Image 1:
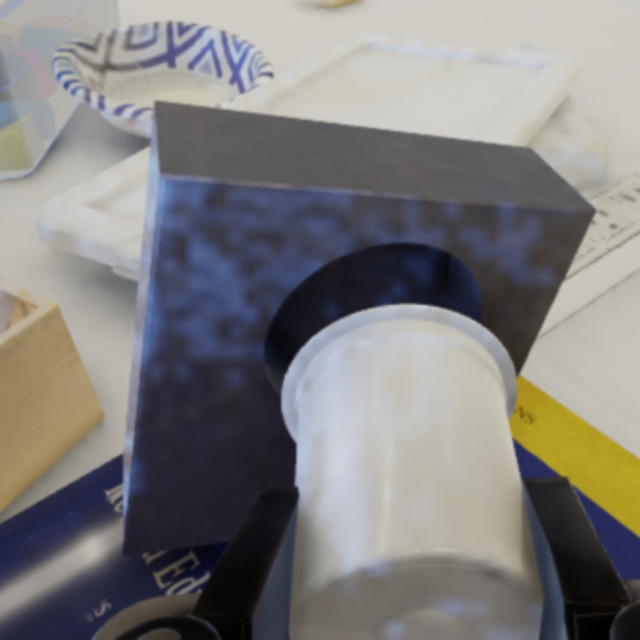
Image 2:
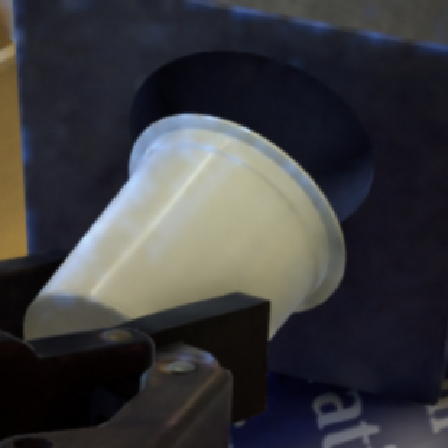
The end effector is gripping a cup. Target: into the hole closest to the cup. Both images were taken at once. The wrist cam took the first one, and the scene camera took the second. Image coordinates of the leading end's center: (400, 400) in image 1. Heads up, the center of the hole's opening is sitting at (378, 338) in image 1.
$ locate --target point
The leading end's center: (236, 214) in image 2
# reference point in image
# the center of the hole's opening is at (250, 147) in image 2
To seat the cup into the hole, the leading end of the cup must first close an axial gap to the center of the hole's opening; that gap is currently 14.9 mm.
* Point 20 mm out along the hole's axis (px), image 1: (408, 407)
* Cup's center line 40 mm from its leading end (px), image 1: (416, 591)
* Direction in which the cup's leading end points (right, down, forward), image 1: [-0.06, -0.51, 0.86]
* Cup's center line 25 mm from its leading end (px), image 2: (169, 297)
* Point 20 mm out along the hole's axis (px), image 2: (224, 219)
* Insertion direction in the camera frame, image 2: [0.26, -0.71, 0.66]
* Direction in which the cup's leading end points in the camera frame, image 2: [0.51, -0.62, 0.59]
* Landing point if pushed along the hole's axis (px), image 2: (255, 160)
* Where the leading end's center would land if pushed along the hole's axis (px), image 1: (379, 350)
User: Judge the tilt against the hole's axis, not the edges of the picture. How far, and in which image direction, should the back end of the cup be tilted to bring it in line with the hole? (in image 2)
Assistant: 15° to the right
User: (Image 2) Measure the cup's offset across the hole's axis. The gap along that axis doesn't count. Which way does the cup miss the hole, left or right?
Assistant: right
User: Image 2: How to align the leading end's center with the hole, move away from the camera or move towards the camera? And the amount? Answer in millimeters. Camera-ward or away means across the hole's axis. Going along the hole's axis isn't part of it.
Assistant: Towards, 3 mm
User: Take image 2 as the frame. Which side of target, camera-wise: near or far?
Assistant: Far.
